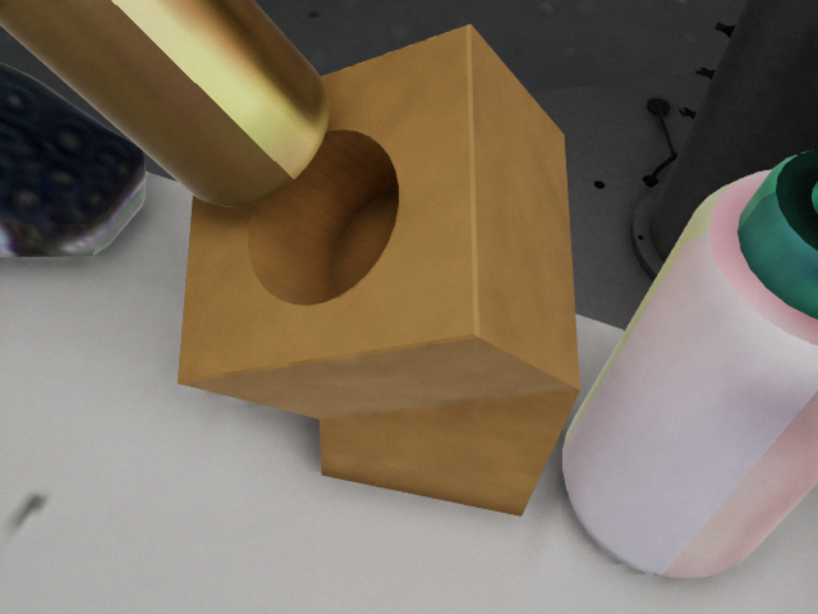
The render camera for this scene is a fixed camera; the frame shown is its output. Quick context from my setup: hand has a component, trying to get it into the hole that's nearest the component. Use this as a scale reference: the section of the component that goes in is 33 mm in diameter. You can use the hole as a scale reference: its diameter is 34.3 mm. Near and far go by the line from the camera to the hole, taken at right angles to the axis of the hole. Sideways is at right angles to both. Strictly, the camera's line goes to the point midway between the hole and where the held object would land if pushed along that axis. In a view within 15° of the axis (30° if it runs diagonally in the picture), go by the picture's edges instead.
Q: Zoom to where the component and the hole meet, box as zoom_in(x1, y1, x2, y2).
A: zoom_in(30, 0, 530, 500)
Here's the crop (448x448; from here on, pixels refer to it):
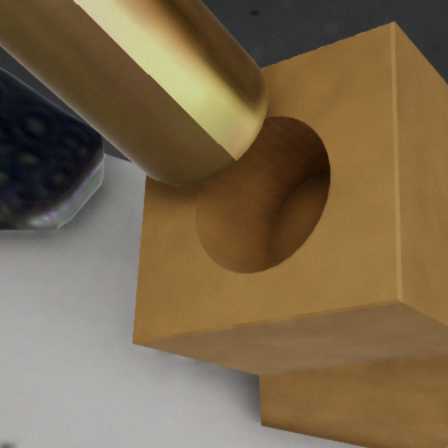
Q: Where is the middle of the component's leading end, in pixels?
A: [205, 123]
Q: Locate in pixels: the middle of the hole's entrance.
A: [259, 193]
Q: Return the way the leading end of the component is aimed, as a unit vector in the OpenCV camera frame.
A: [0.43, 0.42, 0.80]
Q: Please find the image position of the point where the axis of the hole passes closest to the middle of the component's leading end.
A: [243, 183]
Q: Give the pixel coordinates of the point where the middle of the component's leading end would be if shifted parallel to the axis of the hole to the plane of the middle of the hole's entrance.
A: [221, 133]
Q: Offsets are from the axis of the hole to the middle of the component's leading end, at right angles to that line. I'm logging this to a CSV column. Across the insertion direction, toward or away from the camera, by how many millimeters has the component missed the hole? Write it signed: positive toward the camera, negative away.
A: -18.8
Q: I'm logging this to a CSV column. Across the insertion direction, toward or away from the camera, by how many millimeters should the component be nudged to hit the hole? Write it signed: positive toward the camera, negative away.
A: 18.8
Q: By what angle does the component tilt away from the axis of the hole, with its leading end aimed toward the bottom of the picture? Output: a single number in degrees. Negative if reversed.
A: 10
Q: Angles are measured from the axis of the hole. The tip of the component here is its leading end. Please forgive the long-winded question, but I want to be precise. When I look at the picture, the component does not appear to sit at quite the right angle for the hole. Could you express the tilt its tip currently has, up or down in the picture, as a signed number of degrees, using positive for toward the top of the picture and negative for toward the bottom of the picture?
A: -10°
